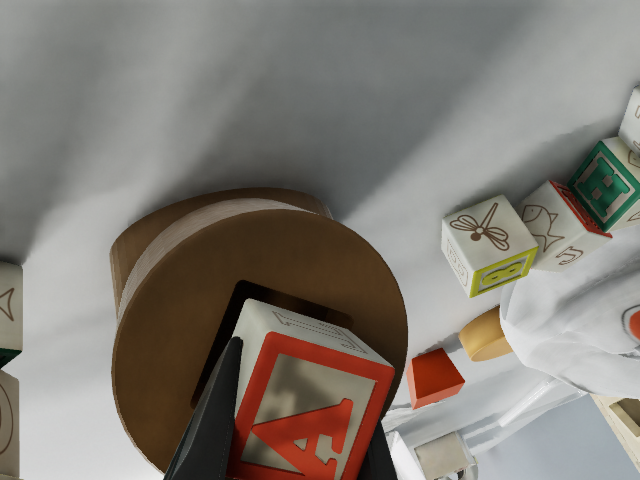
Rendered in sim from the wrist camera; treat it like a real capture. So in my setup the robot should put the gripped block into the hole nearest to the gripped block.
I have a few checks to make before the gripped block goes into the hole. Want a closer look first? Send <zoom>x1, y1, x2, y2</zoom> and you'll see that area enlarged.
<zoom>130, 200, 410, 480</zoom>
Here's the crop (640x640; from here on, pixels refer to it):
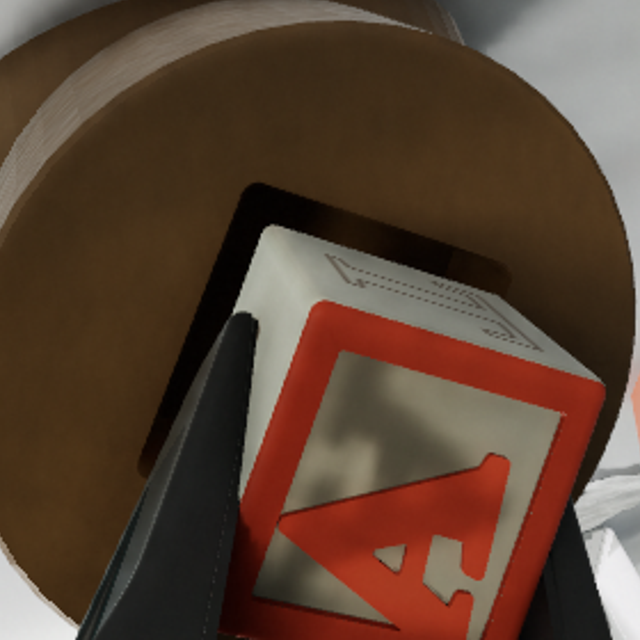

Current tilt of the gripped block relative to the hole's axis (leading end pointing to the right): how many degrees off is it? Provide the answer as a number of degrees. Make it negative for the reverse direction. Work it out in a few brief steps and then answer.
Leading end at (342, 382)
30 mm back along its center line: (414, 501)
If it were straight, that would be at (431, 519)
The difference has a component of 16.3 px to the left
At about 10.82 px/mm, that's 16.3 / 10.82 = 1.5 mm
Its back end leans asin(1.5 / 30) = 3° that way, so its leading end points to the right
So: 3

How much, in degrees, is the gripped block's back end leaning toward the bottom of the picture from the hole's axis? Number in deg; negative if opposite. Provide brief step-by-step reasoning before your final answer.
Leading end at (342, 382)
30 mm back along its center line: (414, 501)
If it were straight, that would be at (431, 519)
The difference has a component of 20.9 px toward the top of the picture
At about 10.34 px/mm, that's 20.9 / 10.34 = 2.0 mm
Its back end leans asin(2.0 / 30) = 4° that way, so its leading end points toward the bottom of the picture
So: -4

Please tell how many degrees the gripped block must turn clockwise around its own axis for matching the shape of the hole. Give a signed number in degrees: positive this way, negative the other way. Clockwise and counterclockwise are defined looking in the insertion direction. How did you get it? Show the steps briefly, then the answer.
Across its leading end, its midline runs from (296, 508) to (387, 257)
Matched to the hole, that would run from (295, 507) to (389, 258)
So it's rolled about 1° anticlockwise
So: 1

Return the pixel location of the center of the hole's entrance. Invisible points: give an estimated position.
(333, 366)

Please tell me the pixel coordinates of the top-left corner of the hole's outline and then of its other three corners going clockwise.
(247, 178), (517, 265), (410, 534), (131, 478)

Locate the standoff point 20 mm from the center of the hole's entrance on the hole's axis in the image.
(384, 443)

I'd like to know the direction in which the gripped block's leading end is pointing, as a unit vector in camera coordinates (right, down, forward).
[-0.29, -0.10, 0.95]

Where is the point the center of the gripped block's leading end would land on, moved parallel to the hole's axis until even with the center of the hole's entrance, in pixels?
(331, 366)
